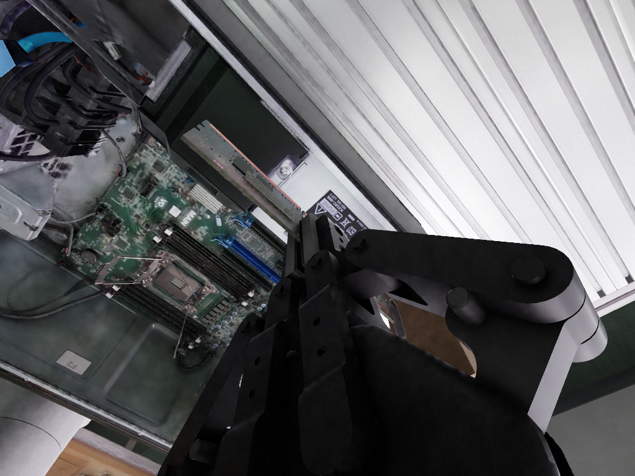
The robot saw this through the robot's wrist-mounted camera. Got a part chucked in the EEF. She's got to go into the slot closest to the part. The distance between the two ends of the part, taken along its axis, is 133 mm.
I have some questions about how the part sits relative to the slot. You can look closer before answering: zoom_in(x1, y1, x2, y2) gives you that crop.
zoom_in(250, 200, 480, 430)
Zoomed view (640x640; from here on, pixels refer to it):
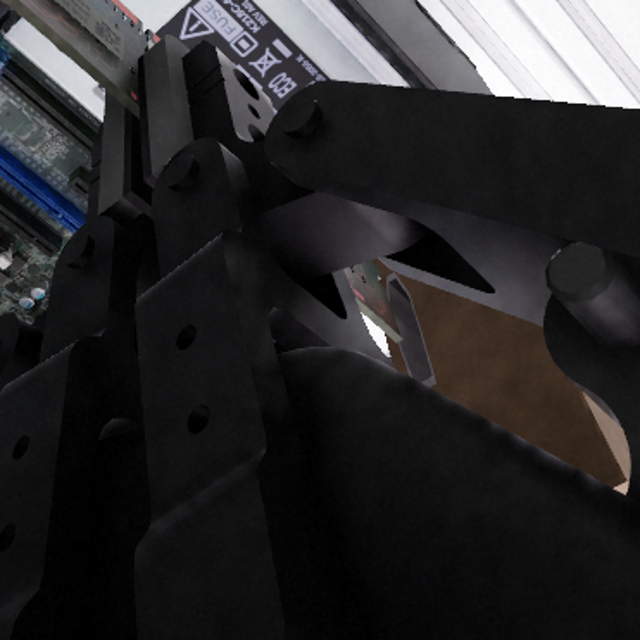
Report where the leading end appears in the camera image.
[380, 284]
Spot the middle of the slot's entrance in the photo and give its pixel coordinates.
[406, 326]
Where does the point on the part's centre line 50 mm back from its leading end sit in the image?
[226, 143]
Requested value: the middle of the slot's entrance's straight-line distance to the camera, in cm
20.2 cm
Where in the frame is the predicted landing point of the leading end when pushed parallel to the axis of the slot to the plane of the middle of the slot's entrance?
[440, 339]
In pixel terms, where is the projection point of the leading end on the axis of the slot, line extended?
[348, 274]
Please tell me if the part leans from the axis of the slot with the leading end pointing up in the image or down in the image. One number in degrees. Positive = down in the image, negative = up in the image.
0
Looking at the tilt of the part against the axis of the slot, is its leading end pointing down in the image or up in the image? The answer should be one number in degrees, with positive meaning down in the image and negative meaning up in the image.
0
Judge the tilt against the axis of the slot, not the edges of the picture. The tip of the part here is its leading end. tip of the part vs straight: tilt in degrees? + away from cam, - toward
+6°
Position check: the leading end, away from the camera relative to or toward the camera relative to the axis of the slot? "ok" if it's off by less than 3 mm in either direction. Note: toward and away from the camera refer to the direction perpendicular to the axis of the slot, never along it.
Toward
